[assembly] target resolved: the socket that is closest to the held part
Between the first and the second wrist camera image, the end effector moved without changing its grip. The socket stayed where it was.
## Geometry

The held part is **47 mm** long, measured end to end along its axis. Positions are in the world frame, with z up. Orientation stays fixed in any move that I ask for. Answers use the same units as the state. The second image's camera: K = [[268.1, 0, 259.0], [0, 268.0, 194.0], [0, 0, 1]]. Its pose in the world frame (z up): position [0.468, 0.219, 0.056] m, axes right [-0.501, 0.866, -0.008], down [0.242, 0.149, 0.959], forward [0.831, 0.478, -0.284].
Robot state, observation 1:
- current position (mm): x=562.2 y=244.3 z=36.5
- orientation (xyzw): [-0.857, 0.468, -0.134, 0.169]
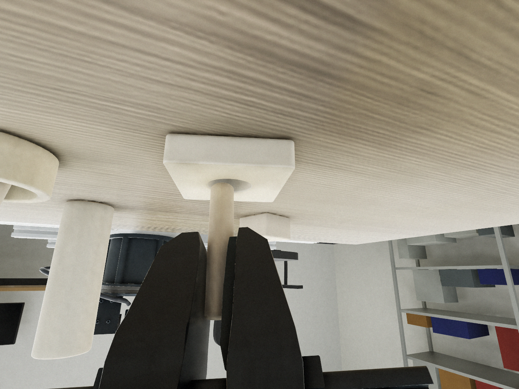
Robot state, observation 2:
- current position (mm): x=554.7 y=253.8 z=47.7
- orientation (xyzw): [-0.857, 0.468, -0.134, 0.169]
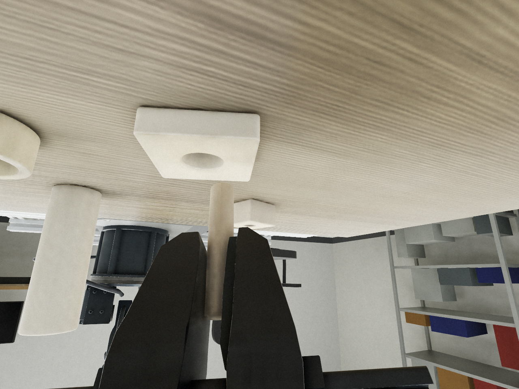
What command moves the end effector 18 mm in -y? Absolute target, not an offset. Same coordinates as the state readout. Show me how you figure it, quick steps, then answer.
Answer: Now at x=554.7 y=253.8 z=47.7
Move by x=0.0 y=-18.0 z=0.0
x: 554.7 + 0.0 = 554.7
y: 253.8 - 18.0 = 235.8
z: 47.7 + 0.0 = 47.7
So: x=554.7 y=235.8 z=47.7

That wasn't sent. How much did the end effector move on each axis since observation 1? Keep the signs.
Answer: x=-7.5 y=9.5 z=11.2
